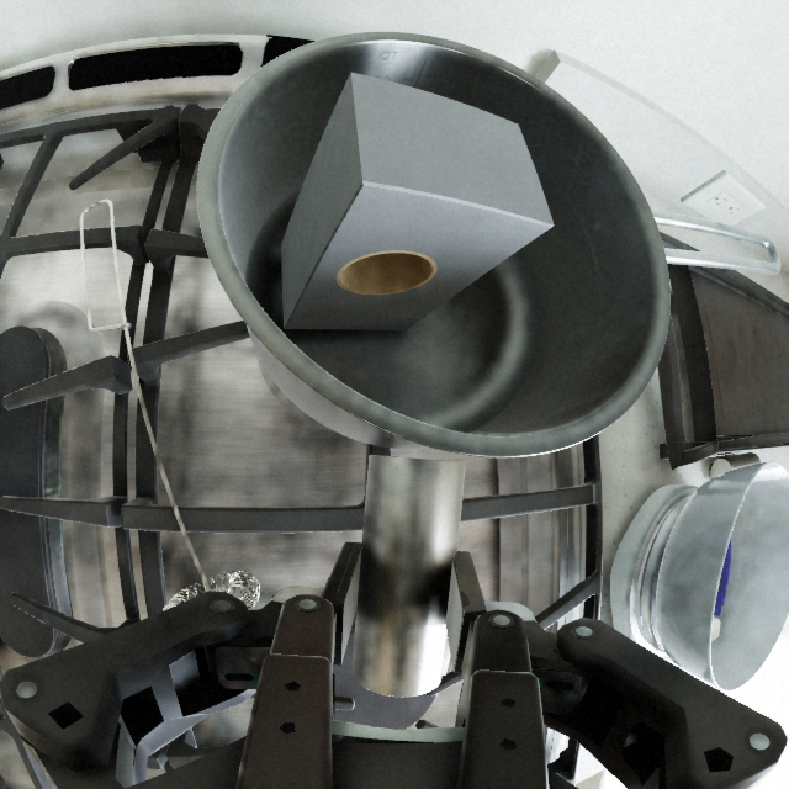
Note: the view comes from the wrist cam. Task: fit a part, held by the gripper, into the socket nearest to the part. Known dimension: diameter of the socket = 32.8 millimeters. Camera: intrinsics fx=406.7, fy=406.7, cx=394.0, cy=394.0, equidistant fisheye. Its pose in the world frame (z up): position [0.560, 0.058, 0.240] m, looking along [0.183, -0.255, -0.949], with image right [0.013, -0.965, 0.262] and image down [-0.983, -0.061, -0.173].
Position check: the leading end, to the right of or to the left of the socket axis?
right
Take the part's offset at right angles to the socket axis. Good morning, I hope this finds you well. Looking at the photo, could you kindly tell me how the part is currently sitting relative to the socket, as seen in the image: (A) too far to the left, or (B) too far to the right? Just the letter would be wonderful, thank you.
B
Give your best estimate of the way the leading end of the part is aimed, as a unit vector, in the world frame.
[1.00, -0.06, 0.04]
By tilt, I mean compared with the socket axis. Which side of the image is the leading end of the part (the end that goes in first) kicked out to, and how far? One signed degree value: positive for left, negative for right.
-12°
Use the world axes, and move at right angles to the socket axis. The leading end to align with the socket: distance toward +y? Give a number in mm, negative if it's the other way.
2
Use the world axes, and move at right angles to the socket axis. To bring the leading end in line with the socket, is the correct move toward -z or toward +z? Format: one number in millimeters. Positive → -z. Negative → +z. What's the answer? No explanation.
1
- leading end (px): [417, 458]
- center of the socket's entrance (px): [386, 275]
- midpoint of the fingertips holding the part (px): [406, 574]
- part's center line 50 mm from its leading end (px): [403, 605]
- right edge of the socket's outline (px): [432, 269]
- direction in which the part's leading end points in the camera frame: [0.09, -0.98, 0.16]
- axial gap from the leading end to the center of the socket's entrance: 65 mm
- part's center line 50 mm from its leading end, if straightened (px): [434, 604]
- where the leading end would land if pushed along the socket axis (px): [394, 274]
